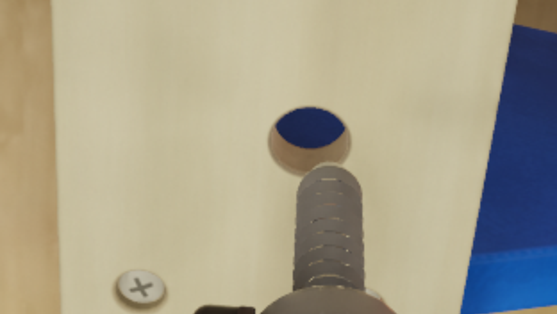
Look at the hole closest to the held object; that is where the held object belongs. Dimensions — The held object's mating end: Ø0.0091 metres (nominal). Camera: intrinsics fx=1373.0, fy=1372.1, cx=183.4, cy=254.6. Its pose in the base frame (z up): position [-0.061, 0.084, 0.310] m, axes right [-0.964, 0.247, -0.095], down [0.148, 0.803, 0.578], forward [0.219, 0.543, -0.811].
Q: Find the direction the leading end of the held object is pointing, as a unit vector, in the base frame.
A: [0.02, 0.05, -1.00]
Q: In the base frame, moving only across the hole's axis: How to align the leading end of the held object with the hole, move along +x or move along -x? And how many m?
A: 0.0045 m +x
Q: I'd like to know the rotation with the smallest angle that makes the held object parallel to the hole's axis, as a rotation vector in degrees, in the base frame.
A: [-3, 1, 0]
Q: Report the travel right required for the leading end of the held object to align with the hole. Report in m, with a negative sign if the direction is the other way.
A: -0.0031
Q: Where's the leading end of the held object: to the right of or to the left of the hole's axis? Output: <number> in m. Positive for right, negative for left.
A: 0.0031
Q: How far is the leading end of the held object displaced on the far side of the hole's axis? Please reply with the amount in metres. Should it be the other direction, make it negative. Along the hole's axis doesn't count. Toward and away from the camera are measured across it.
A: -0.0065
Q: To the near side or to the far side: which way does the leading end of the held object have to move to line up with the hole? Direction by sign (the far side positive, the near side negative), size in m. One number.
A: 0.0065
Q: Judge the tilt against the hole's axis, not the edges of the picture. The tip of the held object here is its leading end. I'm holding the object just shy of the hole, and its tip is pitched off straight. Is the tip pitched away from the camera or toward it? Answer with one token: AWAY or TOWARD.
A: AWAY
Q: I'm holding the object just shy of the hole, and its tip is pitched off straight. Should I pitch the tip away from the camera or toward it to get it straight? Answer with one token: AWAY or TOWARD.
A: TOWARD
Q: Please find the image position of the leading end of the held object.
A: (329, 178)
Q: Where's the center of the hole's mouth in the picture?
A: (309, 142)
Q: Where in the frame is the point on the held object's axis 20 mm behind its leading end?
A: (328, 254)
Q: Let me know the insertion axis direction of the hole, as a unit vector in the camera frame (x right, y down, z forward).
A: [0.10, -0.58, 0.81]
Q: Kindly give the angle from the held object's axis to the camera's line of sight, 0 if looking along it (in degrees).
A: 29
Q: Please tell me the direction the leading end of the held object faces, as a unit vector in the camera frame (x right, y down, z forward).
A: [0.09, -0.54, 0.84]
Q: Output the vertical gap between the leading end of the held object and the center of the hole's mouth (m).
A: 0.0209
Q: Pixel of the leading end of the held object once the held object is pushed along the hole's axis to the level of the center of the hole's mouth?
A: (330, 107)
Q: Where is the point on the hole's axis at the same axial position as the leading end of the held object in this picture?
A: (306, 216)
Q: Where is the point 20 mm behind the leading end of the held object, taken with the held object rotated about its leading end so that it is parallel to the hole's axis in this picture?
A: (328, 260)
